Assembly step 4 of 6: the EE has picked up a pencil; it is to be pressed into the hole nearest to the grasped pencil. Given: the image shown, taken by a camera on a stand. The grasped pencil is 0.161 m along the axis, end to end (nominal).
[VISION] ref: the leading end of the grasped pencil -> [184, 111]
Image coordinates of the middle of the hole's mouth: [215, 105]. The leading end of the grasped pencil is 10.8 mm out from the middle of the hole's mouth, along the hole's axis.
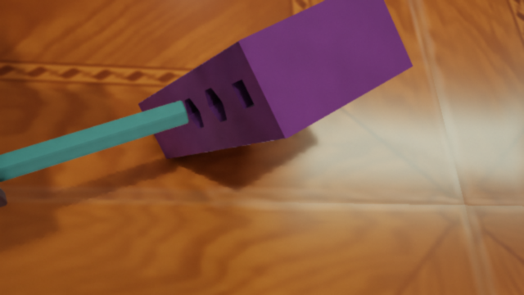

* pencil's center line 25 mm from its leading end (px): [110, 134]
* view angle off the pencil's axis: 82°
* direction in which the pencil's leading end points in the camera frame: [0.92, -0.31, 0.25]
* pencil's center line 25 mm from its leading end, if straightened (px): [116, 145]
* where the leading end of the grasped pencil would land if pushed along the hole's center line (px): [211, 98]

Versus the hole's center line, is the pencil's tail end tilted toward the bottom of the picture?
no

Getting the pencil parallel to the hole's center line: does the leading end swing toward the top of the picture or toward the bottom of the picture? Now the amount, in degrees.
10° up

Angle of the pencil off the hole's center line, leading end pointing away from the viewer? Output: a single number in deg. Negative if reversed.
-9

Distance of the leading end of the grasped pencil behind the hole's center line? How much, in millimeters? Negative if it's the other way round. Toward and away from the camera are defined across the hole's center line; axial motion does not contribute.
0.1
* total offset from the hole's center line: 2.8 mm
